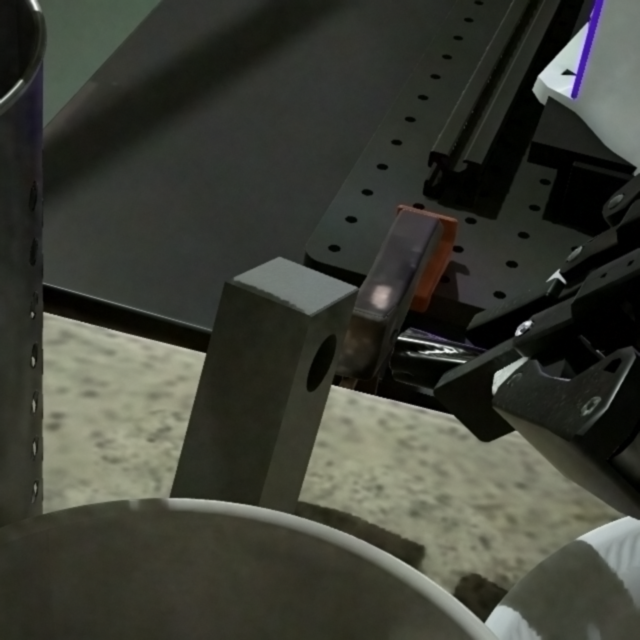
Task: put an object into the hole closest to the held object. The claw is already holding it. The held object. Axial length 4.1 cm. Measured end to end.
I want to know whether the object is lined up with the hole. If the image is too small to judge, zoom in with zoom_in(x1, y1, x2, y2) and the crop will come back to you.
zoom_in(240, 220, 480, 460)
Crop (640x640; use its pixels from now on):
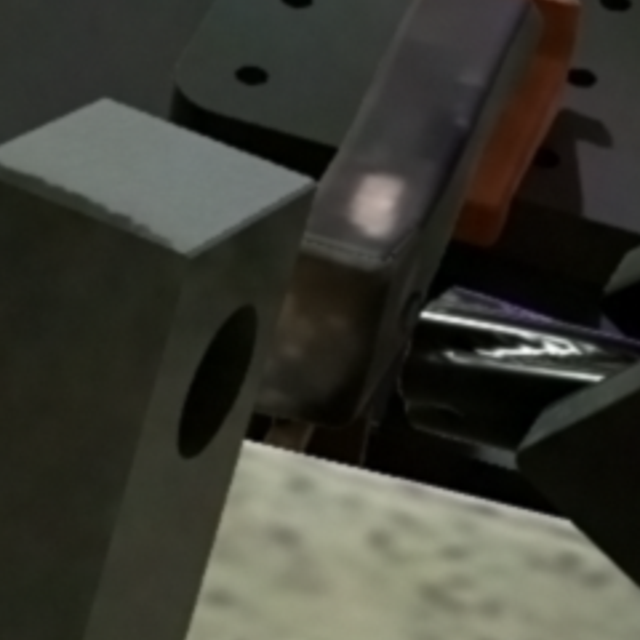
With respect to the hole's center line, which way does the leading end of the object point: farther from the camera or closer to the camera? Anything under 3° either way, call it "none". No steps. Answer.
farther
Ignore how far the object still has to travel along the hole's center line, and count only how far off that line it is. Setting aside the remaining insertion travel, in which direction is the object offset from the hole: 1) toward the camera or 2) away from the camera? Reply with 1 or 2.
2
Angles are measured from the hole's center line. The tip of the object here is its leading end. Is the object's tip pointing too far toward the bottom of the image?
Yes
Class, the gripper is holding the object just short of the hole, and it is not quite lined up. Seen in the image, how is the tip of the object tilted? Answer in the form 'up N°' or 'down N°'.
down 5°
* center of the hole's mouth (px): [218, 381]
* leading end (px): [428, 354]
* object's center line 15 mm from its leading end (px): [556, 392]
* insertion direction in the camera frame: [-0.89, -0.36, 0.29]
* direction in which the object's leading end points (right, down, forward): [-0.86, -0.25, 0.44]
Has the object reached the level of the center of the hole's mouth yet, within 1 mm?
no
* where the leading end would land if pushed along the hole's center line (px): [265, 289]
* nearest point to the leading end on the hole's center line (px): [381, 449]
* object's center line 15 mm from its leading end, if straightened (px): [558, 407]
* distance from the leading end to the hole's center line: 0.0116 m
